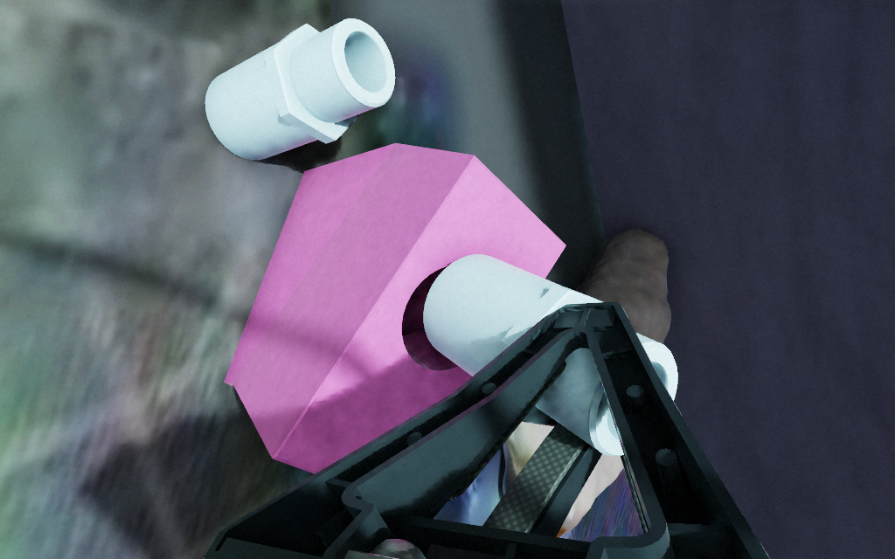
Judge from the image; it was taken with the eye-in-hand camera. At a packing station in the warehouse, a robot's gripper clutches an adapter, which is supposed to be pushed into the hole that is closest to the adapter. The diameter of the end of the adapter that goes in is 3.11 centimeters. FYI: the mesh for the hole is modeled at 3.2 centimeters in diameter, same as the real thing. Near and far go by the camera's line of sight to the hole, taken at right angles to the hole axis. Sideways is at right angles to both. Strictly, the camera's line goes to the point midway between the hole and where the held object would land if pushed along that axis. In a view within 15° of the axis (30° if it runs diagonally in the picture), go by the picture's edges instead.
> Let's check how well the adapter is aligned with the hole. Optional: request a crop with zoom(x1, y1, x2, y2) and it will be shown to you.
zoom(270, 120, 610, 460)
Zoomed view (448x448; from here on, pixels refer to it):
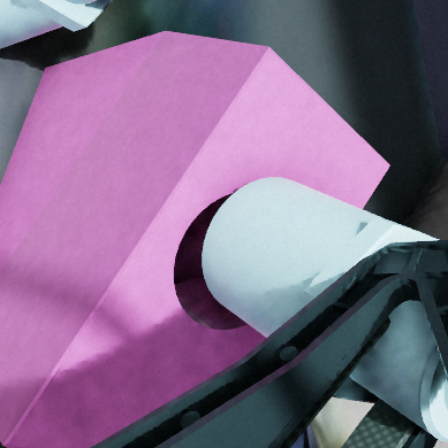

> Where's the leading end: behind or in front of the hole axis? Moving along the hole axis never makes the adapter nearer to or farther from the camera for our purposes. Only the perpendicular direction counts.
Behind

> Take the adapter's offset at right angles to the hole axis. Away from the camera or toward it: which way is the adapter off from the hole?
away

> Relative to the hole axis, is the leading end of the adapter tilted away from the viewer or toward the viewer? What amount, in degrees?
0°

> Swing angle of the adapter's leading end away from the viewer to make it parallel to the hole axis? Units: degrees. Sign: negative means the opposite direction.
0

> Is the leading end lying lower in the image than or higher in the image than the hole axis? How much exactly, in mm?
5.6 mm higher

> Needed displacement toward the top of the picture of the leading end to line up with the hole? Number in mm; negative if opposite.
-5.6
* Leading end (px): (263, 245)
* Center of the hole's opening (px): (238, 261)
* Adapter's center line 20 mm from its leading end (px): (319, 277)
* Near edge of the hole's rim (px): (185, 231)
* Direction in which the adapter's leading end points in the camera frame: [-0.52, -0.28, 0.81]
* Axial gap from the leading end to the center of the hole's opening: 2.4 mm
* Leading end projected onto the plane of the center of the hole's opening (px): (257, 242)
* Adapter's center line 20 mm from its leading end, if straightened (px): (319, 276)
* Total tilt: 1°
